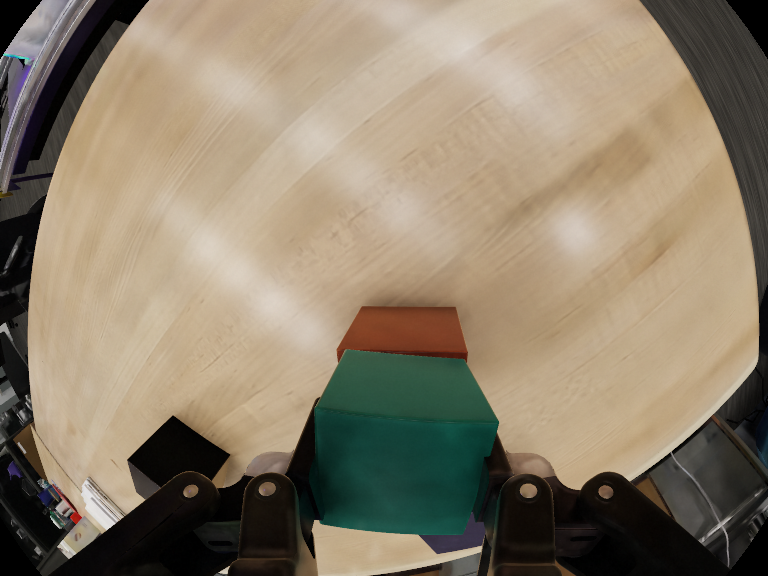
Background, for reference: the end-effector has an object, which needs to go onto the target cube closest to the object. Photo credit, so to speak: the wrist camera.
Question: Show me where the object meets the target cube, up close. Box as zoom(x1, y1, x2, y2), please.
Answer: zoom(300, 310, 550, 560)
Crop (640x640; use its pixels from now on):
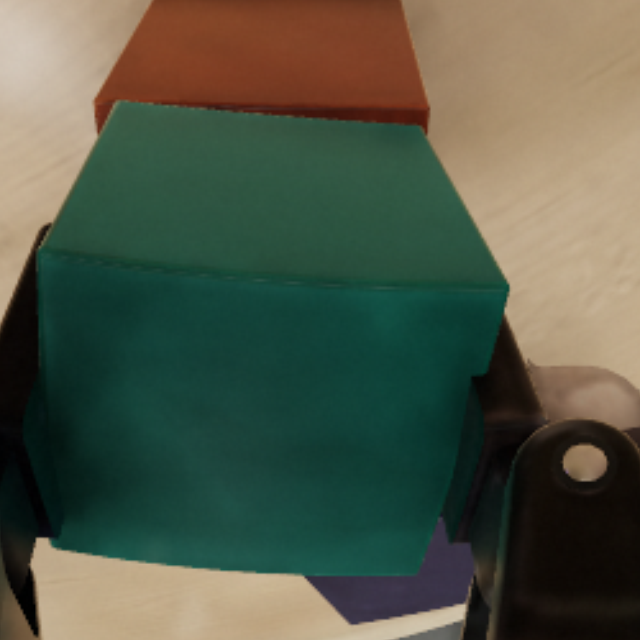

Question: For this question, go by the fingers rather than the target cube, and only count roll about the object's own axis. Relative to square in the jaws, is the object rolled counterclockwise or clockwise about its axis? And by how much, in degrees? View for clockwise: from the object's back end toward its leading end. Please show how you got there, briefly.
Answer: Across its leading end, its midline runs from (110, 234) to (399, 256)
Square in the fingers, that would run from (110, 246) to (401, 244)
So it's rolled about 6° clockwise
Answer: Clockwise, 6 deg

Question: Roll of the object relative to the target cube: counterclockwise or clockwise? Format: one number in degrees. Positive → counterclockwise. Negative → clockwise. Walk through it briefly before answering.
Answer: Across its leading end, its midline runs from (110, 234) to (399, 256)
Matched to the target cube, that would run from (110, 246) to (401, 244)
So it's rolled about 6° clockwise
Answer: -6

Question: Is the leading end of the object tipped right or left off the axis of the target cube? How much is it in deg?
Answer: Left, 3 deg

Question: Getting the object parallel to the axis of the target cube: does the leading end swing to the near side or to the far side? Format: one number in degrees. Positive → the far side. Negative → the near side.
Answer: -9

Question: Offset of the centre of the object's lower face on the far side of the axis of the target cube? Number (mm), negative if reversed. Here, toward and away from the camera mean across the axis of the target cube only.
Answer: -2.6

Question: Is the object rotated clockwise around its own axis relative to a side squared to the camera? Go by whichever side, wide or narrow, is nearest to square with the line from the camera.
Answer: Yes
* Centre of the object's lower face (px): (255, 248)
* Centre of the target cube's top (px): (260, 242)
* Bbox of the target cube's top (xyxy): [90, 98, 432, 353]
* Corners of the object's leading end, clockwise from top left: (115, 98), (422, 122), (376, 369), (107, 348)
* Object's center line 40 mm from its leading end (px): (251, 423)
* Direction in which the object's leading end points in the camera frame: [0.06, -0.13, 0.99]
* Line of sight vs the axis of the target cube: 38 deg
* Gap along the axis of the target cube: 5.1 mm
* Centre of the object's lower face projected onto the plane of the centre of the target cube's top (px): (258, 229)
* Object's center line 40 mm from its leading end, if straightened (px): (224, 458)
